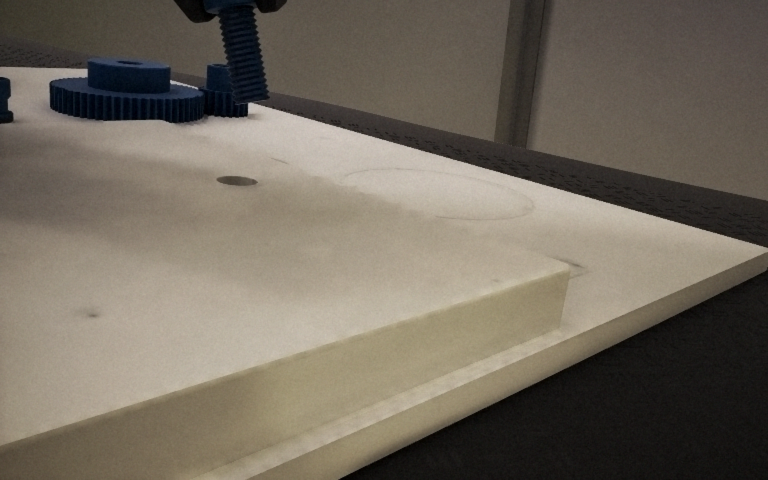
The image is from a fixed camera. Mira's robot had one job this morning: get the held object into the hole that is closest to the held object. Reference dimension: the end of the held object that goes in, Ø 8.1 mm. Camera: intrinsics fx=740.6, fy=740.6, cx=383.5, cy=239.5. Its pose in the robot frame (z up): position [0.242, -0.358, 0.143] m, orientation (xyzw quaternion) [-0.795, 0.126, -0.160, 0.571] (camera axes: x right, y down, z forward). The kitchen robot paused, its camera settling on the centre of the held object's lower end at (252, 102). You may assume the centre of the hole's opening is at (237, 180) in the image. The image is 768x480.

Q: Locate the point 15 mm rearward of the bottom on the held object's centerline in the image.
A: (239, 32)
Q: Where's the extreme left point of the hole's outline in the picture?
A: (216, 178)
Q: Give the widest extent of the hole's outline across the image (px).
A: 40 px
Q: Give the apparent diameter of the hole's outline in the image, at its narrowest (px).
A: 9 px
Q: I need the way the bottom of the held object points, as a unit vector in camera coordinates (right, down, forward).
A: [0.15, 0.97, 0.18]
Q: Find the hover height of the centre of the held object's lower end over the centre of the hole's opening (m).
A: 0.0179 m
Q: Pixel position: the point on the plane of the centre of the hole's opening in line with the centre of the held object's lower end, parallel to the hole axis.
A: (247, 181)
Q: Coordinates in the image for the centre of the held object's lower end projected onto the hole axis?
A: (241, 101)
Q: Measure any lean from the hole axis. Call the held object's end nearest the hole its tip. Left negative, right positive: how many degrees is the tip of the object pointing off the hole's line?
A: 14°
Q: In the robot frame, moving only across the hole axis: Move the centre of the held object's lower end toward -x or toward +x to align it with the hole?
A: -x
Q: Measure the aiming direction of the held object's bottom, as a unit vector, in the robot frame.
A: [0.19, -0.21, -0.96]
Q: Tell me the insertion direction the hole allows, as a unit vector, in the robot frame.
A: [0.00, 0.00, -1.00]
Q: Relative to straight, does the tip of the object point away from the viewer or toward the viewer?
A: toward
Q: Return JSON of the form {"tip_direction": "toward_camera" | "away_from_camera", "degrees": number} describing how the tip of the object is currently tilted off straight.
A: {"tip_direction": "toward_camera", "degrees": 9}
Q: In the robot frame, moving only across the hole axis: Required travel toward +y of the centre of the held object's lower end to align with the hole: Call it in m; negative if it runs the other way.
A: 0.0005
